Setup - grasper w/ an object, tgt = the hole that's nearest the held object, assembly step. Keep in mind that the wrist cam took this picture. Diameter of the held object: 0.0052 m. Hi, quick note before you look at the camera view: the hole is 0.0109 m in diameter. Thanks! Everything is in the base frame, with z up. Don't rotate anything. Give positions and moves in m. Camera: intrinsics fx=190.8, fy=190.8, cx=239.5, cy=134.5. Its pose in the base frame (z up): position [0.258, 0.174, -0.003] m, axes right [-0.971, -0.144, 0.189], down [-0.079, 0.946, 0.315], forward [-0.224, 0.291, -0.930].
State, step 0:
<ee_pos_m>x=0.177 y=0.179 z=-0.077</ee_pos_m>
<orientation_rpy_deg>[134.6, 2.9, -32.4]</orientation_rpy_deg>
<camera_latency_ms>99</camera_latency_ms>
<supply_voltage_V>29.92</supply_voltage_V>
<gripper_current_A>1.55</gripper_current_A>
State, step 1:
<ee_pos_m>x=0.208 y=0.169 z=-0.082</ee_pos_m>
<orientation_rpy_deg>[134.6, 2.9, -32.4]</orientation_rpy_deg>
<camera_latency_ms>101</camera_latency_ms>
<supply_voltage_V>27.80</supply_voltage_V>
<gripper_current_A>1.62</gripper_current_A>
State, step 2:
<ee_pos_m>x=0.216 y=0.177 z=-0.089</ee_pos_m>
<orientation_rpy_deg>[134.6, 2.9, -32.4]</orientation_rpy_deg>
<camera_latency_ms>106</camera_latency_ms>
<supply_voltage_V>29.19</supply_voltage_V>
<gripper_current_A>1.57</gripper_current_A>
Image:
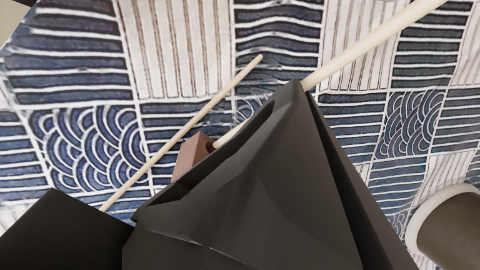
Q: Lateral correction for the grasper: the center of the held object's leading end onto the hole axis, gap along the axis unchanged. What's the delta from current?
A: x=0.002 y=0.000 z=0.003

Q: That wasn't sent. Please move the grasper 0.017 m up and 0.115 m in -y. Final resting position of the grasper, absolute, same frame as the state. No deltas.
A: x=0.216 y=0.062 z=-0.072
